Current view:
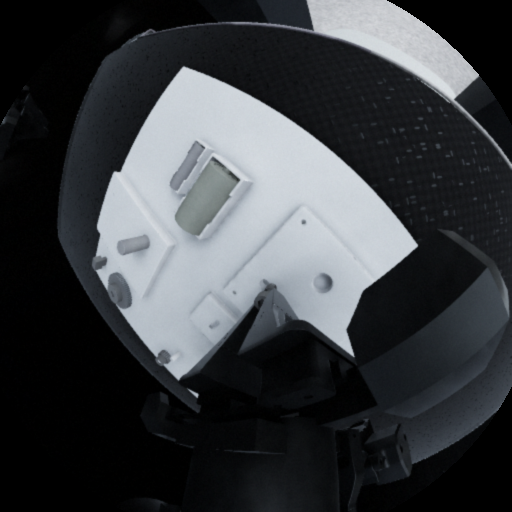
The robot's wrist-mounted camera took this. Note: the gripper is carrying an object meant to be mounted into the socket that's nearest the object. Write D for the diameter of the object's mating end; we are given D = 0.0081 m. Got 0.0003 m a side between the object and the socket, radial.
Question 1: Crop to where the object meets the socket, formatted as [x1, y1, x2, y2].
[210, 240, 310, 340]
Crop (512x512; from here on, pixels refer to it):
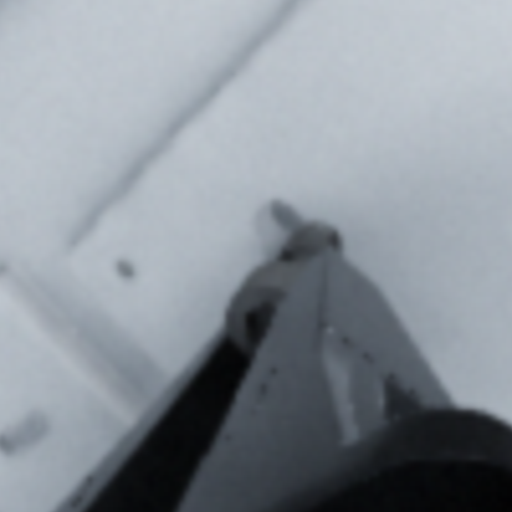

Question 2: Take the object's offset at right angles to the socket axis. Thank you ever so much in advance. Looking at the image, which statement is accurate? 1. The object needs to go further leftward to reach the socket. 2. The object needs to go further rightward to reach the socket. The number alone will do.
1
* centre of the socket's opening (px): (278, 227)

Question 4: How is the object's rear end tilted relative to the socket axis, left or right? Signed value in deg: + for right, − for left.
+4
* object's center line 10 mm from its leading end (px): (302, 269)
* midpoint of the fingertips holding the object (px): (305, 291)
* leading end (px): (317, 242)
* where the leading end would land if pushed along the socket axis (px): (333, 221)
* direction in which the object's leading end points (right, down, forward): [0.29, -0.26, 0.92]
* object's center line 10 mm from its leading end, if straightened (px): (298, 267)

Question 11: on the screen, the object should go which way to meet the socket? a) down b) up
a
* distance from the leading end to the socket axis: 9.8 mm
